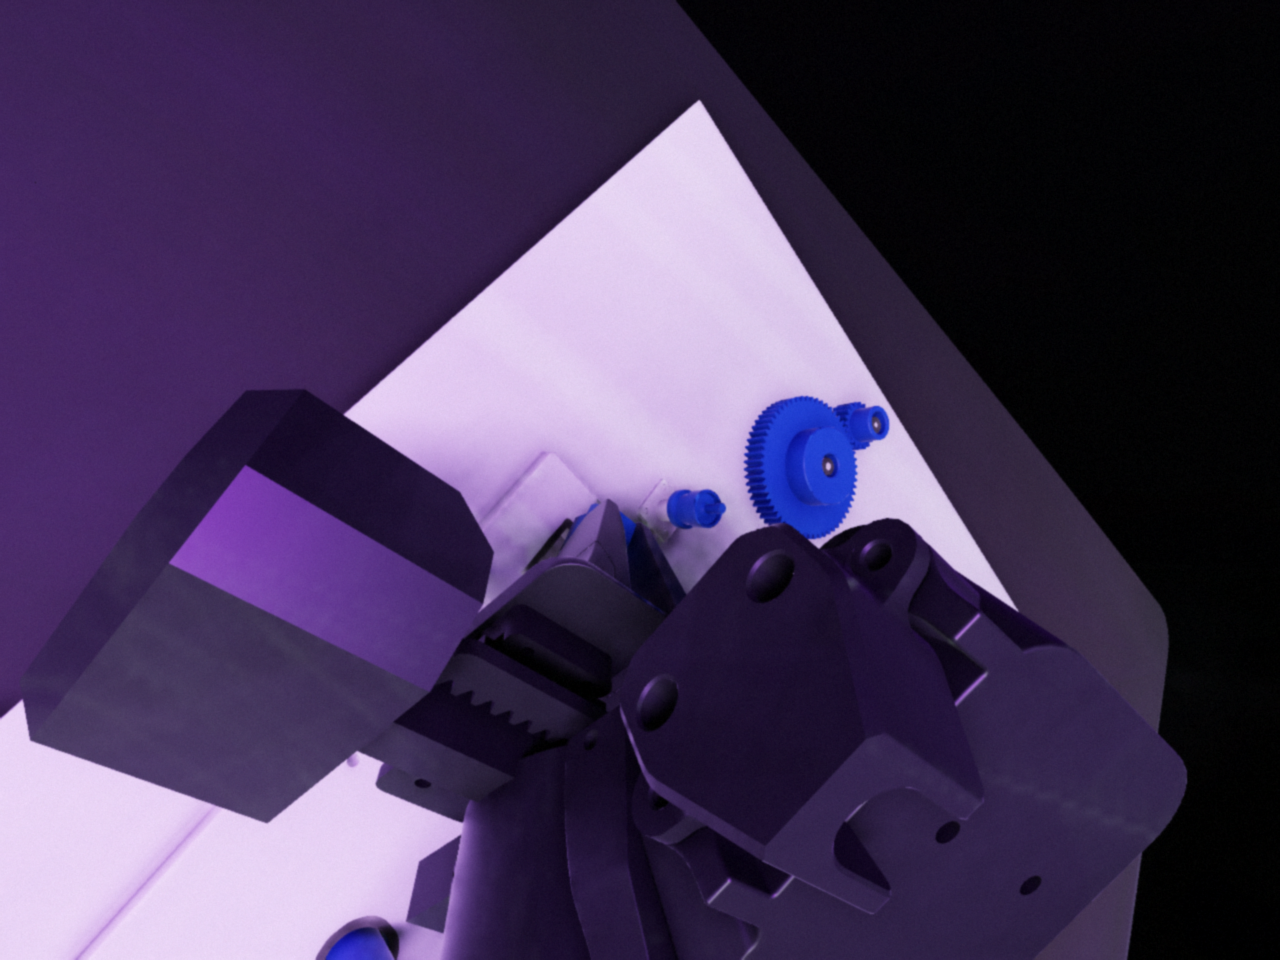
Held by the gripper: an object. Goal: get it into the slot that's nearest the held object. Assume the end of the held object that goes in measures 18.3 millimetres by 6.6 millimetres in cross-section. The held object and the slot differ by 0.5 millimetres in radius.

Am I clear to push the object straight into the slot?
No. Tilt the object's tail end 11° down in the image and 4° closer to the camera, pivoting on its leading end. Twist it 9° clockwise, as seen from its tail end. Shift the object 3.8 mm down in the image and 2.2 mm closer to the camera. Then guide it straight in.
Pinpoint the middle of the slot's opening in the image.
[557, 556]
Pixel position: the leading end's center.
[572, 545]
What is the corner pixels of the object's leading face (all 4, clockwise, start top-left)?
[575, 516], [590, 528], [568, 575], [553, 564]
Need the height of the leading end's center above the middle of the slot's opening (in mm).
5.7 mm
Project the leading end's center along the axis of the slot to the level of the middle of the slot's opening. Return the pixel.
[563, 545]
